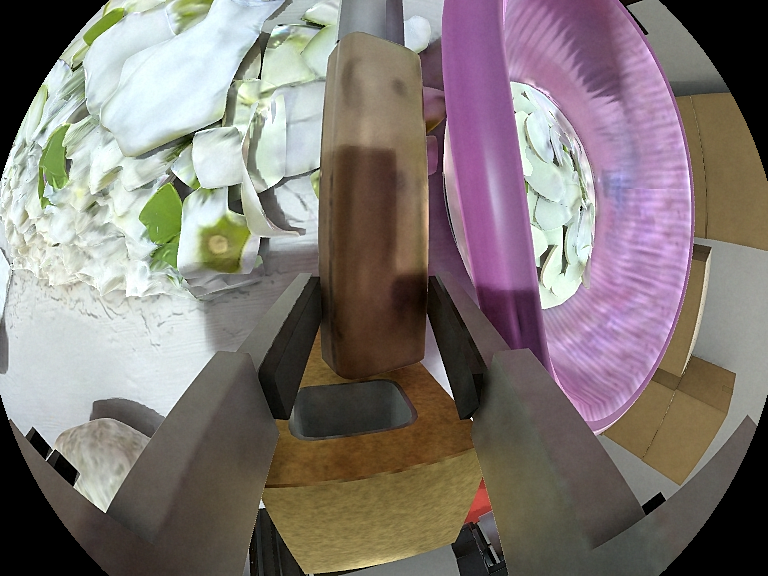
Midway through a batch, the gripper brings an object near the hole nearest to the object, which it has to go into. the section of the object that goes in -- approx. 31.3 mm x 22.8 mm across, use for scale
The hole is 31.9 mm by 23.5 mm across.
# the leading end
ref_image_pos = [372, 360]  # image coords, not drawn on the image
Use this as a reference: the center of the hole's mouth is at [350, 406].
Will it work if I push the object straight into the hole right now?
No. Tilt the object's tail end 3° toward the camera, pivoting on its leading end. Turn it 15° clockwise, as seen from its tail end. Move the object 0.007 m left and 0.017 m toward the camera. Then guide it straight in.
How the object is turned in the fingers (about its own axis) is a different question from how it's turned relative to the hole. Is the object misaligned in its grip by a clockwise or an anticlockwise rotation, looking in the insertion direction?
Anticlockwise
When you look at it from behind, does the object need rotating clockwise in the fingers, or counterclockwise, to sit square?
clockwise
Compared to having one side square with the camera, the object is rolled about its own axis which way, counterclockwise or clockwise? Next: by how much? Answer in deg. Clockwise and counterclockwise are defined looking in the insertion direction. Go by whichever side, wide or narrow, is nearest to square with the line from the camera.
Counterclockwise, 28°
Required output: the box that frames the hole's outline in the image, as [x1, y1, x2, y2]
[294, 378, 418, 439]
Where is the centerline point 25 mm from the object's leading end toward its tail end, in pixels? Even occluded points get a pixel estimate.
[371, 286]
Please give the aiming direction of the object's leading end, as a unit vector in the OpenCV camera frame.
[0.00, 0.99, 0.16]
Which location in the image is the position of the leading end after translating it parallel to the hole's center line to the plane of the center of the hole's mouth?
[372, 375]
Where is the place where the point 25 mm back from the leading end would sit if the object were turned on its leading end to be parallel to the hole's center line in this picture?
[372, 287]
